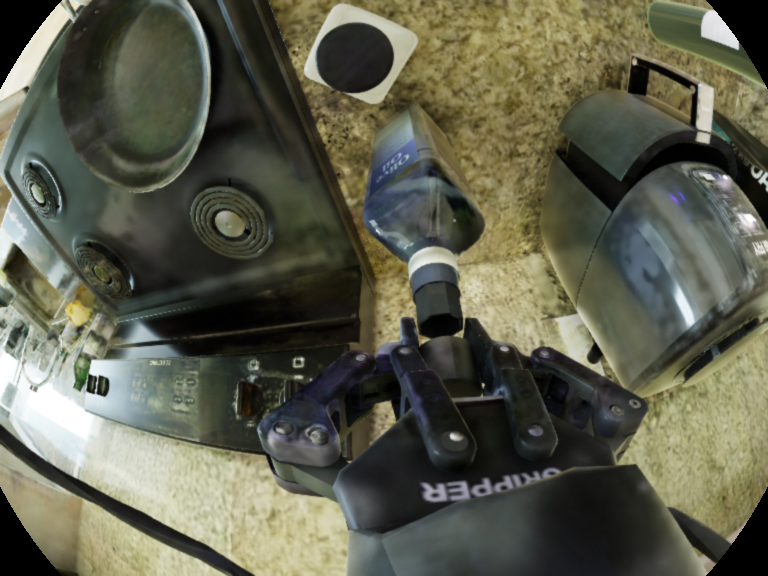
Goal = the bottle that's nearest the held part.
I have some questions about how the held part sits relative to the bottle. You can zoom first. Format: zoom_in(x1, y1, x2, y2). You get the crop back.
zoom_in(370, 300, 500, 430)
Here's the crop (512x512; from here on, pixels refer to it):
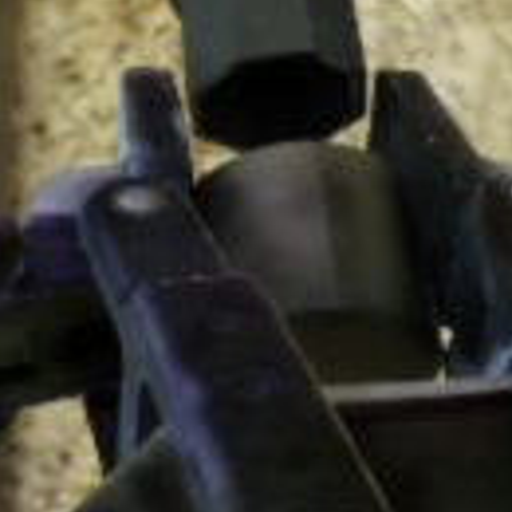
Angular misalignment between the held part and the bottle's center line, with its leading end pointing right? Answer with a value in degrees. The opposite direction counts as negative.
-1
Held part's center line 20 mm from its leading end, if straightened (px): (307, 361)
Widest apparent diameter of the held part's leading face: 241 px
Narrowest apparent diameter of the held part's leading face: 150 px
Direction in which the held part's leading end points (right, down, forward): [0.03, -0.61, 0.79]
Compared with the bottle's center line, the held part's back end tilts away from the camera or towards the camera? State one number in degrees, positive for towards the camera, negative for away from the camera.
11
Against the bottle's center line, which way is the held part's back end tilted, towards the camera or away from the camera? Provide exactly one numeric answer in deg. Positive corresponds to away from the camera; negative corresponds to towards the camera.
-11
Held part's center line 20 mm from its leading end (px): (309, 347)
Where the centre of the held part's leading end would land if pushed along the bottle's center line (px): (279, 116)
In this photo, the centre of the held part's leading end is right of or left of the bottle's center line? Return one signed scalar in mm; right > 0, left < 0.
0.0
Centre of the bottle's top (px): (278, 106)
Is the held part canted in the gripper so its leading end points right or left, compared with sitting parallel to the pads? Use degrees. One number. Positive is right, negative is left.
1
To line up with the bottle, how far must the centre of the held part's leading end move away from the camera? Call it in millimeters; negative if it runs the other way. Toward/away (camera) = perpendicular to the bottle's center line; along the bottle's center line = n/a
-2.4
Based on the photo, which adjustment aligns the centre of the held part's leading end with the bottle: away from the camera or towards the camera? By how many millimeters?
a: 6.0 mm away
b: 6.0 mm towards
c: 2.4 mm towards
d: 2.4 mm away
c
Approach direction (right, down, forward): [0.01, -0.75, 0.66]
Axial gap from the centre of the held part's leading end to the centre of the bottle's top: 17.0 mm
